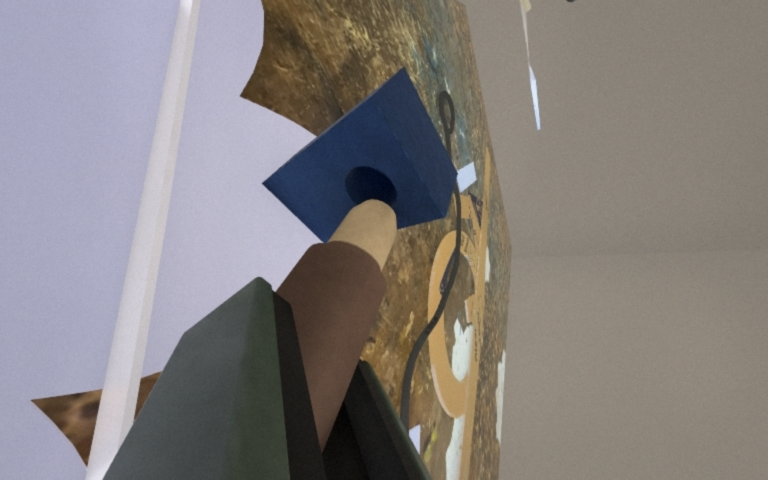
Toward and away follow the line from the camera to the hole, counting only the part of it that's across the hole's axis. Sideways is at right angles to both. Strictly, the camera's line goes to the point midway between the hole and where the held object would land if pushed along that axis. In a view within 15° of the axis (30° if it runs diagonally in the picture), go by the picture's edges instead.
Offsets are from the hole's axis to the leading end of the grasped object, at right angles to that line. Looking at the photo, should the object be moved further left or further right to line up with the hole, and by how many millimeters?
Further left, 9.0 mm
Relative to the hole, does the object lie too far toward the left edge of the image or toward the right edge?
It lies too far toward the right edge.
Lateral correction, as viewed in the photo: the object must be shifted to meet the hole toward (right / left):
Left
